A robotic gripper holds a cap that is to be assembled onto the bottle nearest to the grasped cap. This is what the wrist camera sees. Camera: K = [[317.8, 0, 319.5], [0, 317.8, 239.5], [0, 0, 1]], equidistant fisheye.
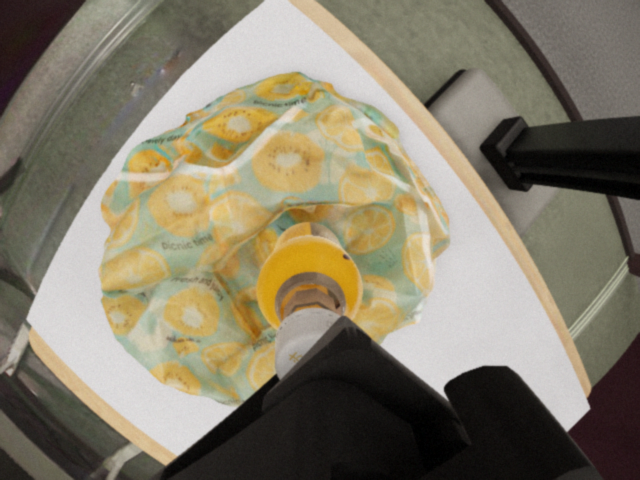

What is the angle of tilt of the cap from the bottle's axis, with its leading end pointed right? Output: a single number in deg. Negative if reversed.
-1.3
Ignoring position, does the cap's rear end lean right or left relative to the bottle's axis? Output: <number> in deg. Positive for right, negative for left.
1.3
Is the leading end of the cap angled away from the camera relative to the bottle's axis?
No
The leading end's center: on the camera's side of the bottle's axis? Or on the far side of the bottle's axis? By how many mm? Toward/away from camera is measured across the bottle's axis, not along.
0 mm
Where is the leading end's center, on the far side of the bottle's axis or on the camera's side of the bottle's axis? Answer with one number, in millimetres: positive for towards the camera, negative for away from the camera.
0
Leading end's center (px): (313, 340)
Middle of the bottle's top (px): (311, 327)
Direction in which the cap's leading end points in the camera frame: [-0.07, -0.27, 0.96]
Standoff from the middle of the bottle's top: 11 mm
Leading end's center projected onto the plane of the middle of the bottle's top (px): (312, 328)
